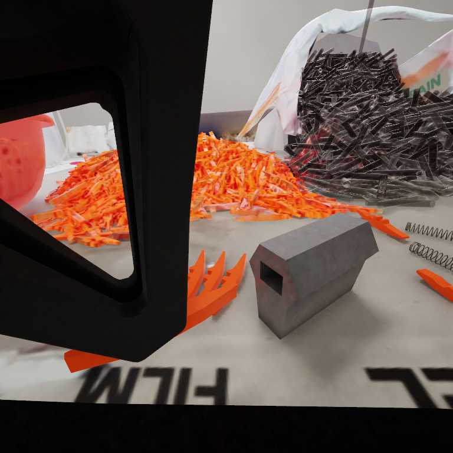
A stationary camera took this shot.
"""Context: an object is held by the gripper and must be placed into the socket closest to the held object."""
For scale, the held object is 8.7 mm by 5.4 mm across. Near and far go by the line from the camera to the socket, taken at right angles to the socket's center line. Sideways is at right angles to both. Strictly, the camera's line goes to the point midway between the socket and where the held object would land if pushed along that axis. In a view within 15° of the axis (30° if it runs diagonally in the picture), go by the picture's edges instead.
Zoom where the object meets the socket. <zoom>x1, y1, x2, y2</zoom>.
<zoom>150, 190, 320, 360</zoom>
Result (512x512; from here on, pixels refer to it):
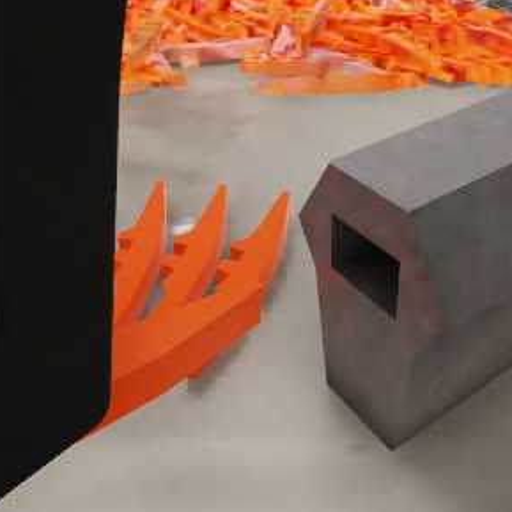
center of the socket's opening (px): (362, 264)
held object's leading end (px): (258, 301)
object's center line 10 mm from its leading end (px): (181, 333)
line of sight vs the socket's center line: 57.4 deg
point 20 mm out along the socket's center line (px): (229, 331)
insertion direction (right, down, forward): [0.85, -0.27, 0.45]
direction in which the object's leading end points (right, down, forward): [0.85, -0.21, 0.48]
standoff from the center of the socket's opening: 15.7 mm
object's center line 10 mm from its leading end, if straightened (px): (182, 338)
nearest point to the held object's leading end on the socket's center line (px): (260, 316)
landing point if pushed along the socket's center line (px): (361, 250)

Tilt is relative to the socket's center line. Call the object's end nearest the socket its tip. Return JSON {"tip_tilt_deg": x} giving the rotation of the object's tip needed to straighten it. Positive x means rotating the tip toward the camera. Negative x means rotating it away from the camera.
{"tip_tilt_deg": 3.0}

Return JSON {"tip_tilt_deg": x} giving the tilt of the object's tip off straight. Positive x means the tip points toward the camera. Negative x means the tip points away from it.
{"tip_tilt_deg": -3.0}

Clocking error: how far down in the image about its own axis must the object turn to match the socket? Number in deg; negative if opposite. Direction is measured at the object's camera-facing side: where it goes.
-2.9

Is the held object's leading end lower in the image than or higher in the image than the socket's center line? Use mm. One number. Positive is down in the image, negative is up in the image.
-1.6

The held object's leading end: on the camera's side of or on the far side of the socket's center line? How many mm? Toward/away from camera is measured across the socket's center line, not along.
1.3 mm to the camera's side

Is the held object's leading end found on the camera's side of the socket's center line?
yes
